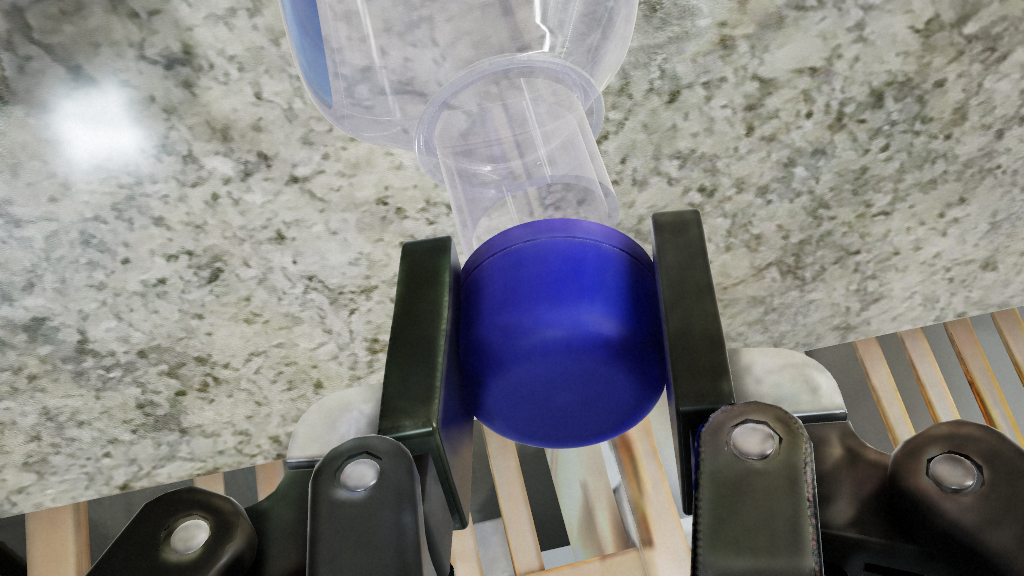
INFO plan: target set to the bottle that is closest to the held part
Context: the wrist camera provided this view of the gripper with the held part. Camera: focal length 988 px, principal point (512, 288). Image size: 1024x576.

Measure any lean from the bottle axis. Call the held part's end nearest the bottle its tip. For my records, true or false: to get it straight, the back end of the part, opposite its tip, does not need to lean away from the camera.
False
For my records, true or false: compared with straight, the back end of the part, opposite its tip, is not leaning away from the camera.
True
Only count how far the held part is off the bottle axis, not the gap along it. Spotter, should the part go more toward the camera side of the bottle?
Yes
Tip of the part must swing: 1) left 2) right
1
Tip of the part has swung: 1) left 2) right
2
